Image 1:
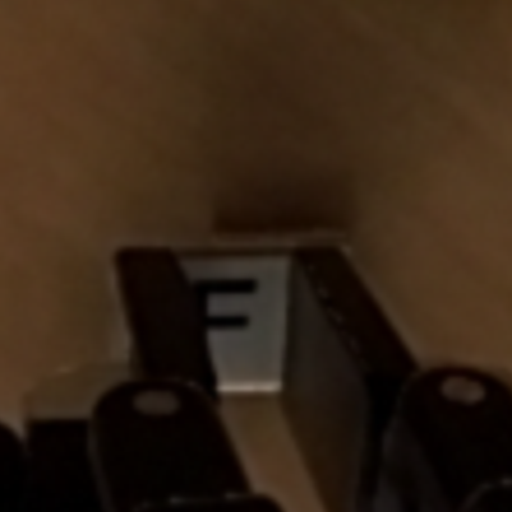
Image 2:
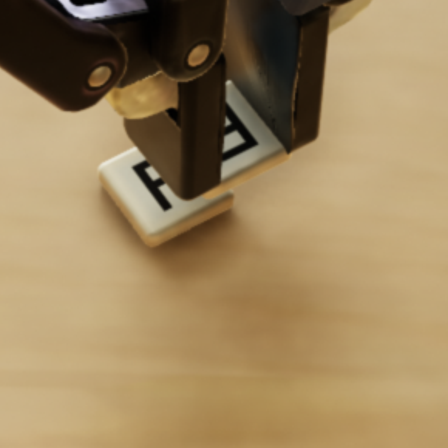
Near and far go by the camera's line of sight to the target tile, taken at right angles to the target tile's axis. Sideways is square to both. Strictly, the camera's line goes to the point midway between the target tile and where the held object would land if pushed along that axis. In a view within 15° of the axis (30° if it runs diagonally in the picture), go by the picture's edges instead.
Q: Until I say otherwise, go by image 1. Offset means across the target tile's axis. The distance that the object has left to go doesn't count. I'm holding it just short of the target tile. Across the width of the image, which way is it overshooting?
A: To the left.

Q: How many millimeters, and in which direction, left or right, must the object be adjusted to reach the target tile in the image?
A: 7.2 mm, right

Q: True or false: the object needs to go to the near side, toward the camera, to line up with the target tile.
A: False

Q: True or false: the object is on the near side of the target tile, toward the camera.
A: True

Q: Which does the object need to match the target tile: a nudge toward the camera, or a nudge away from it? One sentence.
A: It needs a nudge away from the camera.
